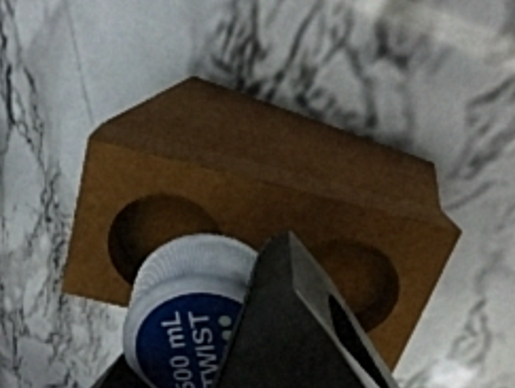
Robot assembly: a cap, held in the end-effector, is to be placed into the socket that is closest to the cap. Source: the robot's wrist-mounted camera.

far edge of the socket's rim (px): (158, 296)
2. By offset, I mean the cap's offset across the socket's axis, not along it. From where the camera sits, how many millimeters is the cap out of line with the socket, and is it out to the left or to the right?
11.6 mm, to the right
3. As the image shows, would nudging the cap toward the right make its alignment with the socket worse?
Yes
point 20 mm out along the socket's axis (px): (154, 290)
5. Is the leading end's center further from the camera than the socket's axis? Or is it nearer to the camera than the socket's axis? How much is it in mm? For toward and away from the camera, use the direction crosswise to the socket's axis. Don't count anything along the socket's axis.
nearer, 7.2 mm
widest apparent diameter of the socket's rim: 117 px
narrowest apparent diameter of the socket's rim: 102 px
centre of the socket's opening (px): (165, 247)
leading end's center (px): (206, 298)
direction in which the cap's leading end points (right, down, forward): [0.06, -0.33, 0.94]
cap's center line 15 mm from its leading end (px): (203, 349)
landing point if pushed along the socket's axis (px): (210, 231)
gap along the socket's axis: 30.4 mm
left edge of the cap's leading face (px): (134, 287)
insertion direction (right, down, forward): [0.07, -0.32, 0.94]
